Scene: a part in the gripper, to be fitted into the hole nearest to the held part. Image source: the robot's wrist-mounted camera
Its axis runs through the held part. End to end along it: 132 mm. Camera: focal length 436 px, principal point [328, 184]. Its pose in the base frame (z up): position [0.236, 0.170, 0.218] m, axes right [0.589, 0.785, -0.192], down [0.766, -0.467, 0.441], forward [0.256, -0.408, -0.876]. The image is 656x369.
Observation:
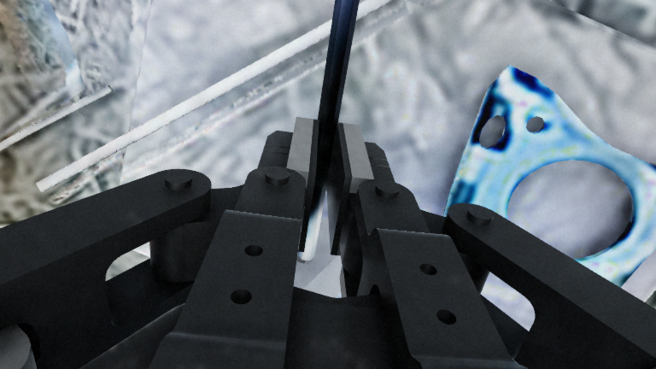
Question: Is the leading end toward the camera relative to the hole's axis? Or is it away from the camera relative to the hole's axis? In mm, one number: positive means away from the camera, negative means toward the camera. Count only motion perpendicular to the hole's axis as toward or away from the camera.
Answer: -5.2
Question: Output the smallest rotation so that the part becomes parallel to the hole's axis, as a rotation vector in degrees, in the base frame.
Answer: [-4, -3, -9]
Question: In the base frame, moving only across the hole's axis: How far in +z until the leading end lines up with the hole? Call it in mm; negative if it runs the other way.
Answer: -5.2
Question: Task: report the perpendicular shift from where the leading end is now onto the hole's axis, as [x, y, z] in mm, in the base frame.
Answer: [-0.7, -0.5, -5.2]
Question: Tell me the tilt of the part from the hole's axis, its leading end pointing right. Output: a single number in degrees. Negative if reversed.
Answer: 8.6
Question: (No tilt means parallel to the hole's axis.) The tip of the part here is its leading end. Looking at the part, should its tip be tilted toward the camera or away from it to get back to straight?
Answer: toward
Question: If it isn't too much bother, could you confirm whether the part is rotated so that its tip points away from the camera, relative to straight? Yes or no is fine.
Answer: Yes
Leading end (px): [306, 255]
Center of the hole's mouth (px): [303, 257]
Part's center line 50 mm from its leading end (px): [326, 129]
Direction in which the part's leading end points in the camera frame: [-0.15, 0.83, 0.55]
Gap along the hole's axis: 5.6 mm
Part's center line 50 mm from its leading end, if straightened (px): [353, 131]
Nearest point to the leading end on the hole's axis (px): [307, 246]
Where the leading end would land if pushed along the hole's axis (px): [301, 266]
